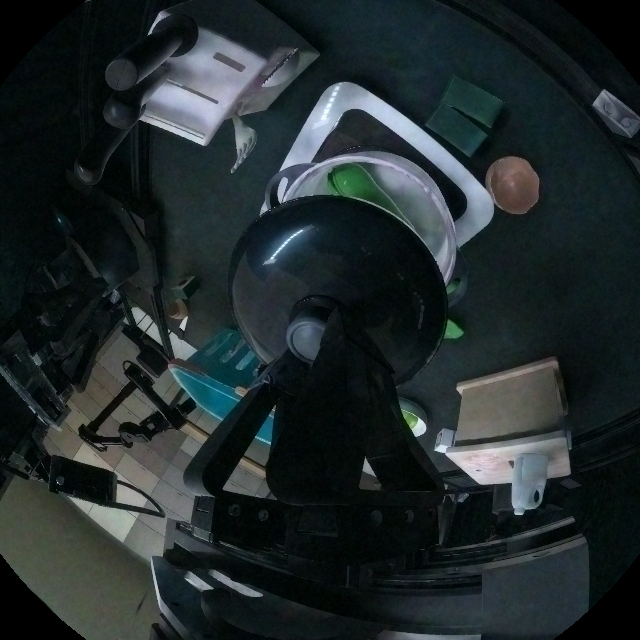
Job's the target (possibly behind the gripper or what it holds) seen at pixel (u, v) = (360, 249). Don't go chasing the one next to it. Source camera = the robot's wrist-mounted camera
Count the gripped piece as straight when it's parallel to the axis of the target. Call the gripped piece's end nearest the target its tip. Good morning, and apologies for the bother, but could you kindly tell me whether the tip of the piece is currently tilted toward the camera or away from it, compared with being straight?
Away
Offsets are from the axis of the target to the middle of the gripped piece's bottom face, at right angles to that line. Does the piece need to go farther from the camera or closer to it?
Closer to the camera, by 9 mm.
